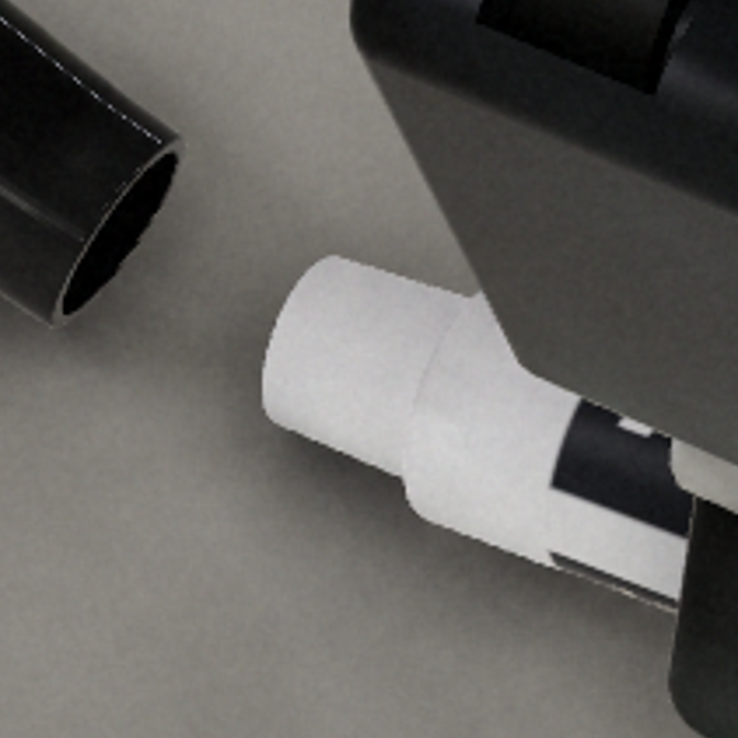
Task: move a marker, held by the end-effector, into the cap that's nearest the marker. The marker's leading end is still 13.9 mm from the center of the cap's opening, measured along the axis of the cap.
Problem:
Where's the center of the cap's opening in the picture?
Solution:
(119, 233)
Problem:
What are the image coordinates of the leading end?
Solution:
(308, 340)
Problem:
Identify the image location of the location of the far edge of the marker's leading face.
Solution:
(340, 356)
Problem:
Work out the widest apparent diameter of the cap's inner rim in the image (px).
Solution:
196
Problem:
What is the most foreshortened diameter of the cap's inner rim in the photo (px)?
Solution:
38
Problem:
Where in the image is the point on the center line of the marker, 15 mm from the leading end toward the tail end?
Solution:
(501, 412)
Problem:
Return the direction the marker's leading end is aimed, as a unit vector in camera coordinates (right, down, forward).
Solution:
[-0.85, -0.32, 0.42]
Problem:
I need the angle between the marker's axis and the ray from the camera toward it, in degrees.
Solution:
66
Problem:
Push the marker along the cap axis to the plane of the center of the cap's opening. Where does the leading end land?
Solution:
(141, 226)
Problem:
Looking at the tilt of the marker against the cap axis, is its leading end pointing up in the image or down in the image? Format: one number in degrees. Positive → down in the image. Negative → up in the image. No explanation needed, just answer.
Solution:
13
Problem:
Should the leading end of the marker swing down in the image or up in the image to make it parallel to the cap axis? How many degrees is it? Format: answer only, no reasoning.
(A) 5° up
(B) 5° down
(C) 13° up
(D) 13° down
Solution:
C
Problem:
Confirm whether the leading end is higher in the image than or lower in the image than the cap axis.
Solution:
higher
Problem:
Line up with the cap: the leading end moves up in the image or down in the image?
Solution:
down
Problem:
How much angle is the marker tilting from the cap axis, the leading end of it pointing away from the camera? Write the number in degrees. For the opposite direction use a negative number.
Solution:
15
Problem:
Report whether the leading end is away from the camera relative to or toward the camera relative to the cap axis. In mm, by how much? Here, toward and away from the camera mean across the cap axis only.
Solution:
5.0 mm away
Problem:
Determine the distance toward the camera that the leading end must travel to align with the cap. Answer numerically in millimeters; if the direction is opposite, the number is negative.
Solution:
5.0
